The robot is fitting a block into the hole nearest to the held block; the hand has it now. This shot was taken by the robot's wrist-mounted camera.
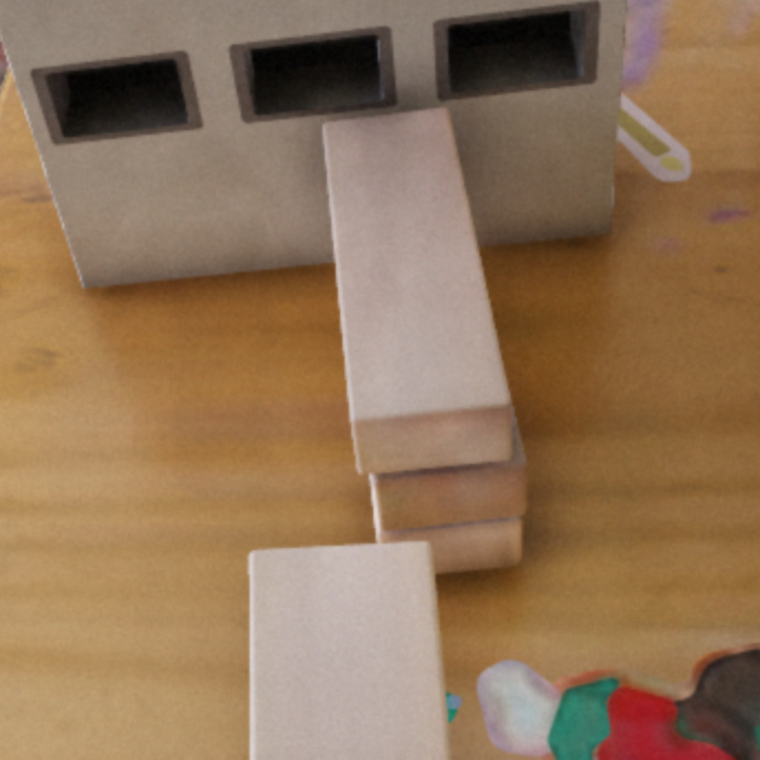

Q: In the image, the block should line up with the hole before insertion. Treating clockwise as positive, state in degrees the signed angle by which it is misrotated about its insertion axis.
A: +2°

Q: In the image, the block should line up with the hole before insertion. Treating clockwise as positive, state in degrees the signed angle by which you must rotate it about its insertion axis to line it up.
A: -2°

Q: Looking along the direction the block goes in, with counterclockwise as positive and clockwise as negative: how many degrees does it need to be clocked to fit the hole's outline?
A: 2°

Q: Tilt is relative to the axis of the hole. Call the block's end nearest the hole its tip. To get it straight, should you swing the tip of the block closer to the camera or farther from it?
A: farther

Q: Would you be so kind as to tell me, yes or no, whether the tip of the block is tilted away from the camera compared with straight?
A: No

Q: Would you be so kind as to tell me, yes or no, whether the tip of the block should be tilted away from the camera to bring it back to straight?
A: Yes

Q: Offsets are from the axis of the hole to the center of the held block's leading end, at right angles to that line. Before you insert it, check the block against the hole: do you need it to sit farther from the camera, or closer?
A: Closer
